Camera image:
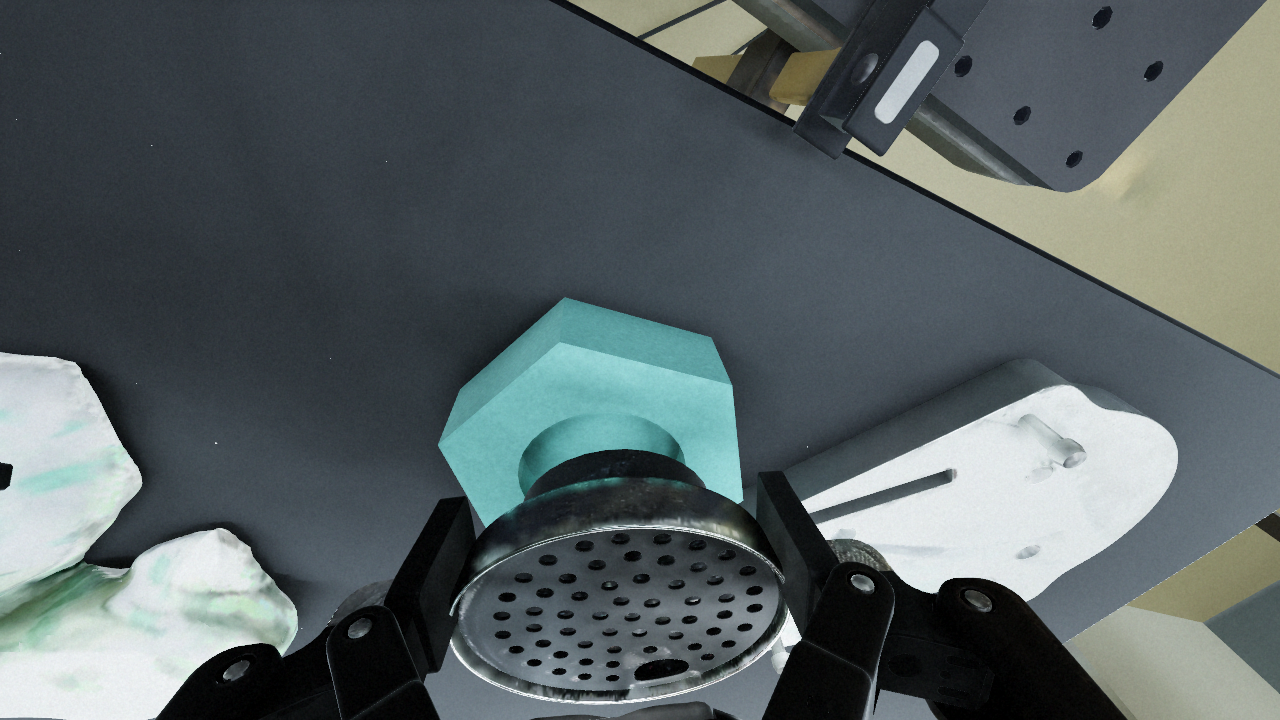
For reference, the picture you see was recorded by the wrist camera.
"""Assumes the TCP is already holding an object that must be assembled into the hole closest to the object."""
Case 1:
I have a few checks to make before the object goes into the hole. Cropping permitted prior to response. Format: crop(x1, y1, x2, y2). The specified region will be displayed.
crop(360, 250, 830, 720)
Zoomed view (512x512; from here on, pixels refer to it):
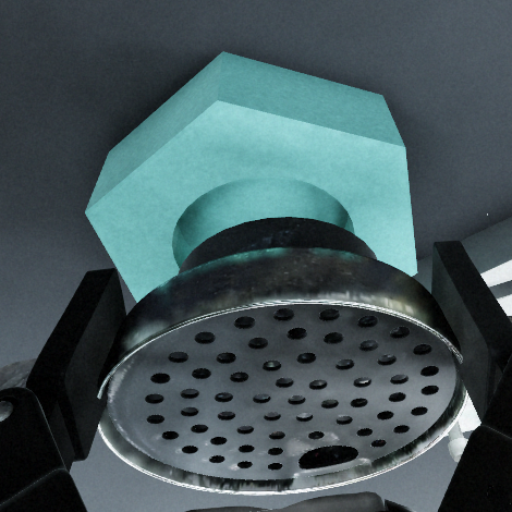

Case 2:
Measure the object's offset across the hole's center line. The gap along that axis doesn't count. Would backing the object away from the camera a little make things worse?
No

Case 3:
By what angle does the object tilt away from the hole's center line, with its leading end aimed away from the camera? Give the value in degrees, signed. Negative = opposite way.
-1

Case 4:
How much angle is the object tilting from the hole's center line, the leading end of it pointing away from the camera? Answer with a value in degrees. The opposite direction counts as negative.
-1

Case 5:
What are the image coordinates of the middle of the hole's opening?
[265, 246]

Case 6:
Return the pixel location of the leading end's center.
[280, 289]

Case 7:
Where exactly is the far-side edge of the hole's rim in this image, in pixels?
[268, 305]

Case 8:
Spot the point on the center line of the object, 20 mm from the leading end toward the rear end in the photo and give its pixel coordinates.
[284, 351]

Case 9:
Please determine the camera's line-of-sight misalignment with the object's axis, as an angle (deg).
52

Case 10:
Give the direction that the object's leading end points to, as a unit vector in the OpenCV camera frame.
[-0.09, -0.56, 0.83]

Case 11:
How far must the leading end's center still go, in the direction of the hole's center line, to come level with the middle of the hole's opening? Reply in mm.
31.7 mm

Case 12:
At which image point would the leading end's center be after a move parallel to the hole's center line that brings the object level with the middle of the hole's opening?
[276, 216]
